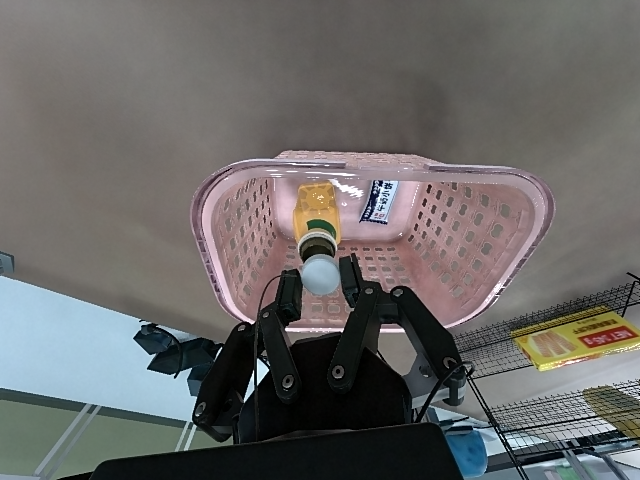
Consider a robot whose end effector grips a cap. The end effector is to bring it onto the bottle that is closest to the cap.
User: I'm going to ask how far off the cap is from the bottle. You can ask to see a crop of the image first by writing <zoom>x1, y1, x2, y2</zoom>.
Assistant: <zoom>270, 220, 370, 320</zoom>
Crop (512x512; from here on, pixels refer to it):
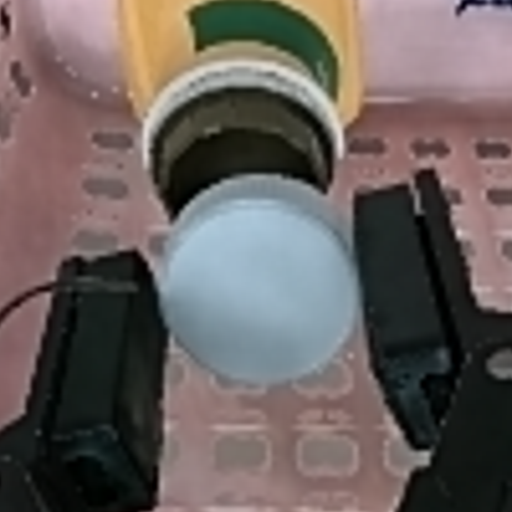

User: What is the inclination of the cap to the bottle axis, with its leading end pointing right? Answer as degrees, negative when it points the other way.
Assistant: 4

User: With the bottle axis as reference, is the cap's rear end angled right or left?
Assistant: left

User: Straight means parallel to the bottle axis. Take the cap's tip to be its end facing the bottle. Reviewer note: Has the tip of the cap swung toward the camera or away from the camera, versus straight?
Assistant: The tip has swung 19° away from the camera.

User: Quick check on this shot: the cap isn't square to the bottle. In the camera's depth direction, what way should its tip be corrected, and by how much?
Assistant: Toward the camera, 19°

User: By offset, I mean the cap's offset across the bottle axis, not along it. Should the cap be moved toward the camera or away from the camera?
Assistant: toward the camera

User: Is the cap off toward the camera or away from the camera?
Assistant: away from the camera

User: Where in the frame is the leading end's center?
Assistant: [263, 268]

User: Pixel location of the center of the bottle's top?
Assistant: [242, 191]

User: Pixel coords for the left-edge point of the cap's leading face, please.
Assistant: [164, 267]

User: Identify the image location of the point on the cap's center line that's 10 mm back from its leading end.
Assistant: [259, 290]

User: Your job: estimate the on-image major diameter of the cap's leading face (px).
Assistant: 200 px

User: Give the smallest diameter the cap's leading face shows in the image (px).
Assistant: 183 px

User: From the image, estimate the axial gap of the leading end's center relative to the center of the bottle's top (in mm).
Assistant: 9.4 mm

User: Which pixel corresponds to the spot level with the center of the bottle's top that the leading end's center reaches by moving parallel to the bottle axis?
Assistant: [262, 236]

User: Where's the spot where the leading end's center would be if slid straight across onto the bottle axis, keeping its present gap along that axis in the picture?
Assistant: [242, 222]
